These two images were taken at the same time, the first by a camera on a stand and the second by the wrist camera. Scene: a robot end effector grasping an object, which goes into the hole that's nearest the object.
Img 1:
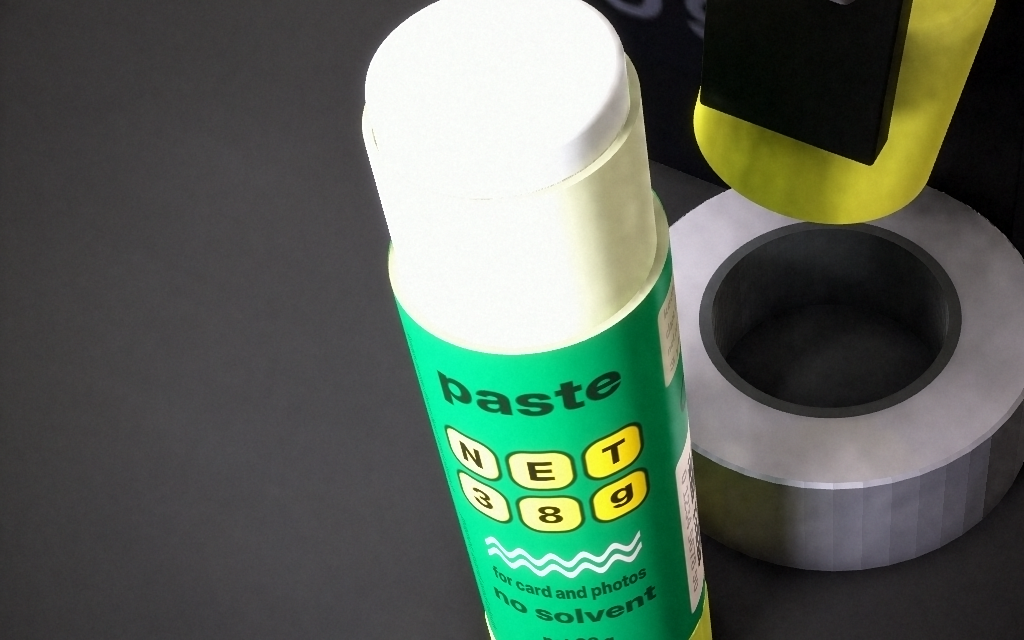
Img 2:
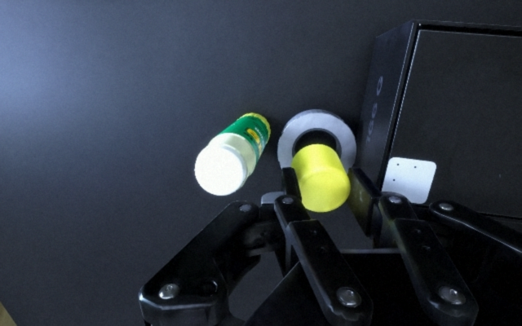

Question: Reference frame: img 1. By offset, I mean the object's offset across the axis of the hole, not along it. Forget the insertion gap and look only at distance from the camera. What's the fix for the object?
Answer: Move it away from the camera.
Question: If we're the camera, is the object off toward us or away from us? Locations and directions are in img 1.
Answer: toward us
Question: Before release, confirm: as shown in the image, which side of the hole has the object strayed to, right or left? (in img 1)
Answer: Left
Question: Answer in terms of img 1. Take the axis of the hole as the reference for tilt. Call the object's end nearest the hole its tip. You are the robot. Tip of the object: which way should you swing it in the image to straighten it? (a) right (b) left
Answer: a
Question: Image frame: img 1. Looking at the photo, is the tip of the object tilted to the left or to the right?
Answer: To the left.
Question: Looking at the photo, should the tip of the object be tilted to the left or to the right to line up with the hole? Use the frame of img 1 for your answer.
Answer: To the right.
